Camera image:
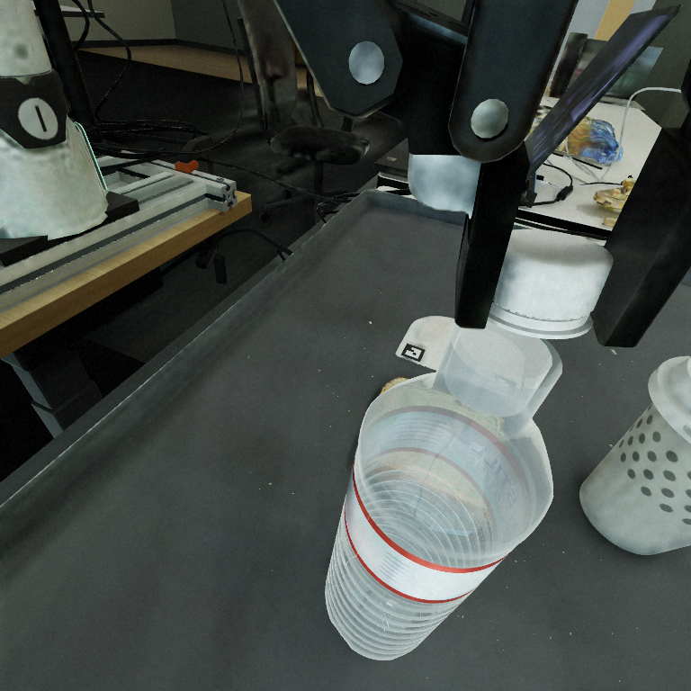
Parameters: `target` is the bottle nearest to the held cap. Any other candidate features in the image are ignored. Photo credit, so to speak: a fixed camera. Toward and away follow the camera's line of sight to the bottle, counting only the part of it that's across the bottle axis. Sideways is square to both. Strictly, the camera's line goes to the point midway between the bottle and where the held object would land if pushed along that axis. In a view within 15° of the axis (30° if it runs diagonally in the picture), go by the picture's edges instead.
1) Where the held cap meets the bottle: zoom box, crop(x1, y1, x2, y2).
crop(400, 210, 640, 450)
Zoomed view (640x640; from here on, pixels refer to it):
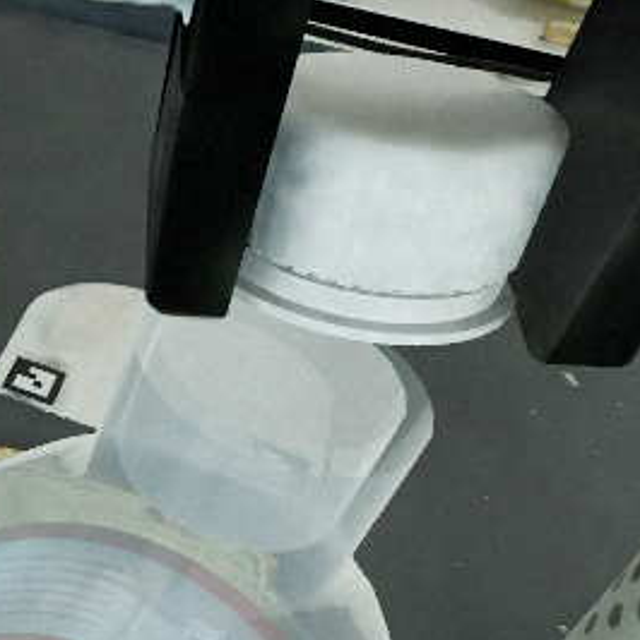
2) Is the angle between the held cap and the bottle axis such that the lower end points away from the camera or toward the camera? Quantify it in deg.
Toward, 3 deg
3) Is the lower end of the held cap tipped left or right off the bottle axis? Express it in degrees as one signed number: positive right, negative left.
+8
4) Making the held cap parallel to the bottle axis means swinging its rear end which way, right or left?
Right
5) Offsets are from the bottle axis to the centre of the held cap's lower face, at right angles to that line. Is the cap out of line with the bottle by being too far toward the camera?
No
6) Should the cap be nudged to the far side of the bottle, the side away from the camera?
No
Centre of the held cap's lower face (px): (345, 268)
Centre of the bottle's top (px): (279, 360)
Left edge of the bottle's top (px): (162, 311)
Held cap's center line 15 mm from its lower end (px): (395, 112)
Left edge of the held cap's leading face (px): (198, 231)
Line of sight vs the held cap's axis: 64 deg
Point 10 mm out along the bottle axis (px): (323, 271)
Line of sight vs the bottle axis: 55 deg
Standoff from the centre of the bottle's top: 5.6 mm
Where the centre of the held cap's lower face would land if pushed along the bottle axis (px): (320, 316)
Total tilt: 8 deg
